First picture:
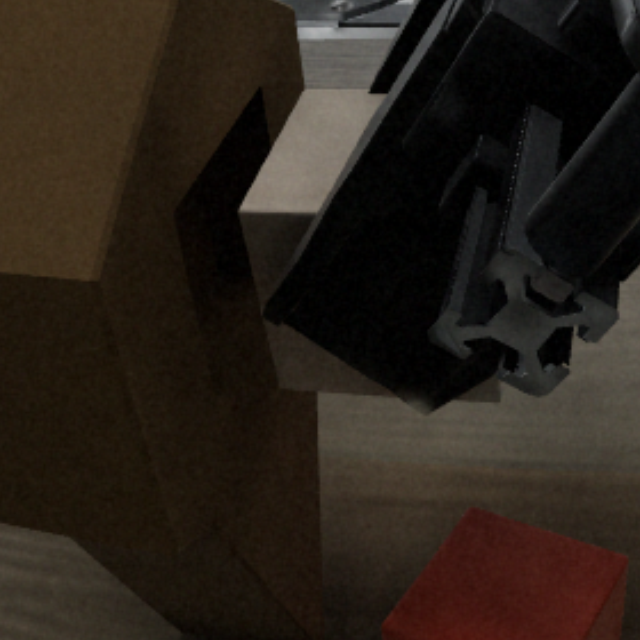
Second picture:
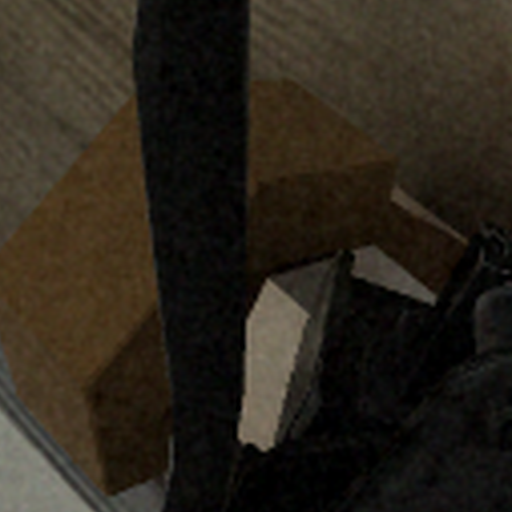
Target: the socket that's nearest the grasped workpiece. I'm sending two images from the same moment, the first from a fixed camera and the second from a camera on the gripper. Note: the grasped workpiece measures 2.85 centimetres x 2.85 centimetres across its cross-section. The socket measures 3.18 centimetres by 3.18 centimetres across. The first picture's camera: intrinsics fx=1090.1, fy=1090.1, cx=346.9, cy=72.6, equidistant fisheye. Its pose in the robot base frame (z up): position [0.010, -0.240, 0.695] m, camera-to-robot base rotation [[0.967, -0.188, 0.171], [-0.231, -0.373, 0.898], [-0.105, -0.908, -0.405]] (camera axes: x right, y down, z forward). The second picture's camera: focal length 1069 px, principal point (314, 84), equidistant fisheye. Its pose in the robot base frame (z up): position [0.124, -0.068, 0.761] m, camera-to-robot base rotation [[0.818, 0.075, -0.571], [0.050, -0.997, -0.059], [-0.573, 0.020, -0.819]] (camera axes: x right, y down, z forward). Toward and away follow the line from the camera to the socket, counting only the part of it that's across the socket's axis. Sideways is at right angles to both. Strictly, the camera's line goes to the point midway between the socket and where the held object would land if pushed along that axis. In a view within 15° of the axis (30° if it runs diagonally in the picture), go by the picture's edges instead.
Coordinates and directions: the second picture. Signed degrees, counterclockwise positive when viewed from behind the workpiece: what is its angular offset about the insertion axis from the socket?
+3
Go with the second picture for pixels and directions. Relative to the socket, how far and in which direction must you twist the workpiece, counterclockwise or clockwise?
Twist it 3° clockwise.
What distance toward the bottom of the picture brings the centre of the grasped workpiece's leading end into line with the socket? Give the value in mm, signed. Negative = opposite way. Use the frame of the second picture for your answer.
5.5
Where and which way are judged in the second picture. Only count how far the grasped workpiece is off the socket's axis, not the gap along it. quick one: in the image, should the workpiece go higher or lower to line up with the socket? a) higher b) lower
b
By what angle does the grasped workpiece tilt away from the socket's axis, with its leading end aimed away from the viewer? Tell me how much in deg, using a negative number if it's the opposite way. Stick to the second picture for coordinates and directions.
1
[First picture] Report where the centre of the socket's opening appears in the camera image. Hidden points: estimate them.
(241, 251)
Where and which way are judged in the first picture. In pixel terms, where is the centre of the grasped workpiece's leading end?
(291, 236)
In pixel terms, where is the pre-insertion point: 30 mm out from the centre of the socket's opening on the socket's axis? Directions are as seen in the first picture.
(476, 262)
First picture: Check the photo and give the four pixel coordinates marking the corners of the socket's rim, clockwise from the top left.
(260, 84), (292, 280), (222, 427), (173, 212)
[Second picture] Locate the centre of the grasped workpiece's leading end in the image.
(290, 324)
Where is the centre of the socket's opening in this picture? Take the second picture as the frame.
(253, 333)
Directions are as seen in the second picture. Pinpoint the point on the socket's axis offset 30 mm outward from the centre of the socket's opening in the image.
(380, 446)
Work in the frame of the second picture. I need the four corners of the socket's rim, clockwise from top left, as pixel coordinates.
(229, 278), (344, 247), (273, 378), (158, 422)
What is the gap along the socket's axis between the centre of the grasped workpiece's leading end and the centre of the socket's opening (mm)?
4.8 mm
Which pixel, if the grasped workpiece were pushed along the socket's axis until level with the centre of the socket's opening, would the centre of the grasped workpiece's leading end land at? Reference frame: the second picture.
(271, 307)
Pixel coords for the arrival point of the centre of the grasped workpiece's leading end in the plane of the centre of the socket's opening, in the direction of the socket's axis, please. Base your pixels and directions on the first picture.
(256, 234)
